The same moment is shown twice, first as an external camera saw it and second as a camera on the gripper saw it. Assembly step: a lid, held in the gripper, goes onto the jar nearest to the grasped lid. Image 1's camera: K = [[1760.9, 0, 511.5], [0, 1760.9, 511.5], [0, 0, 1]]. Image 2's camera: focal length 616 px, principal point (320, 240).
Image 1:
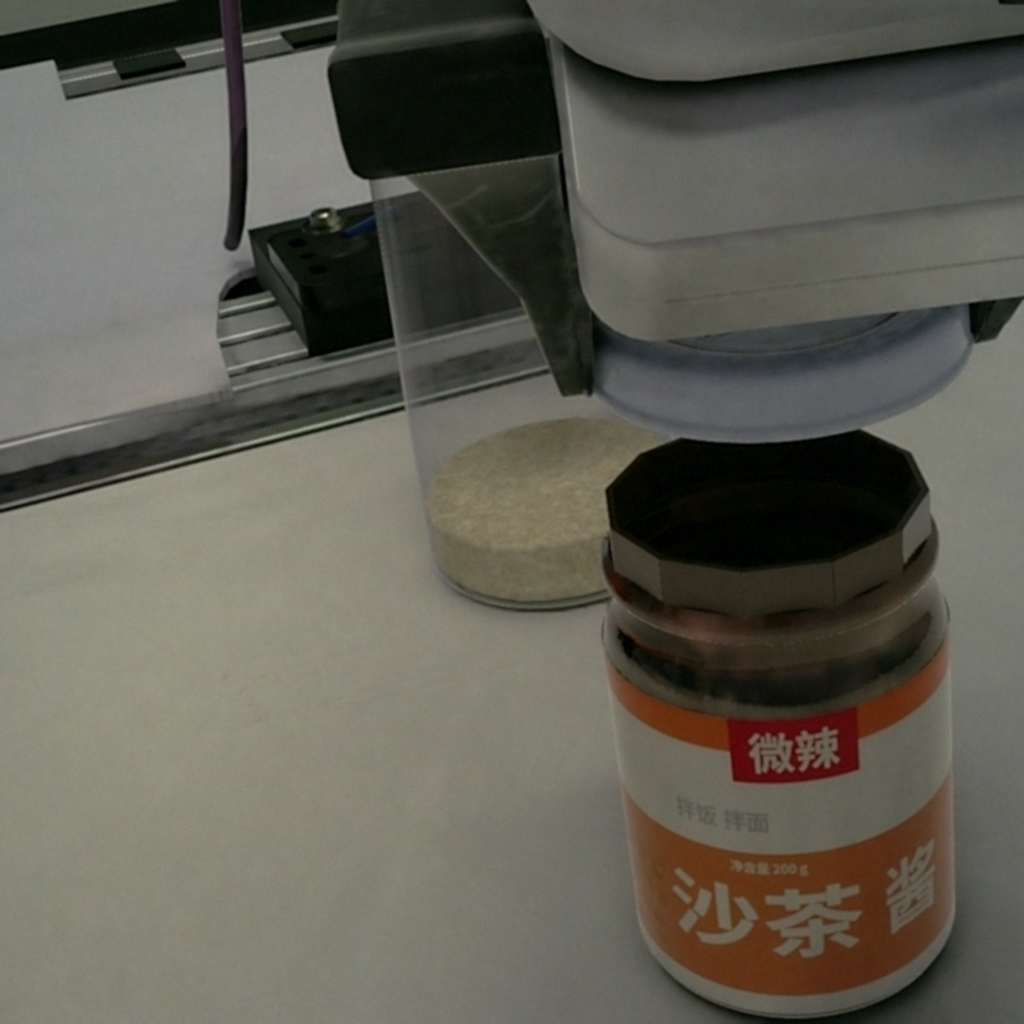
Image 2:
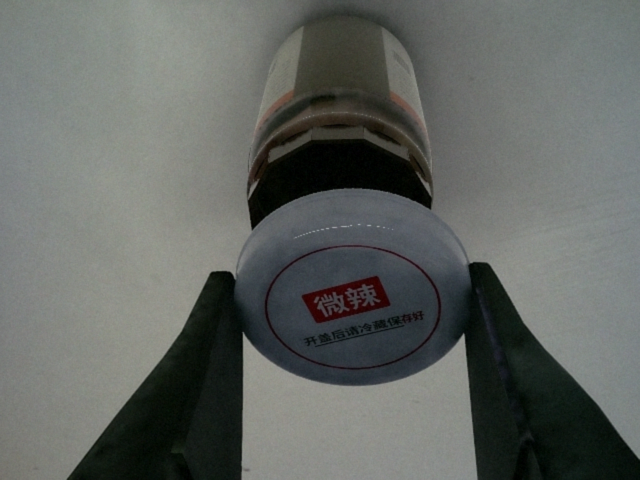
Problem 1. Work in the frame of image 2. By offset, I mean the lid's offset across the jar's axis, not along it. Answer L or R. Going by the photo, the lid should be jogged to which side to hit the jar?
L

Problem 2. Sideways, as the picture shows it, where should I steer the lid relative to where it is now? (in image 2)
Further left

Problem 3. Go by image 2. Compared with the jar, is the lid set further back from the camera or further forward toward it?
Further back
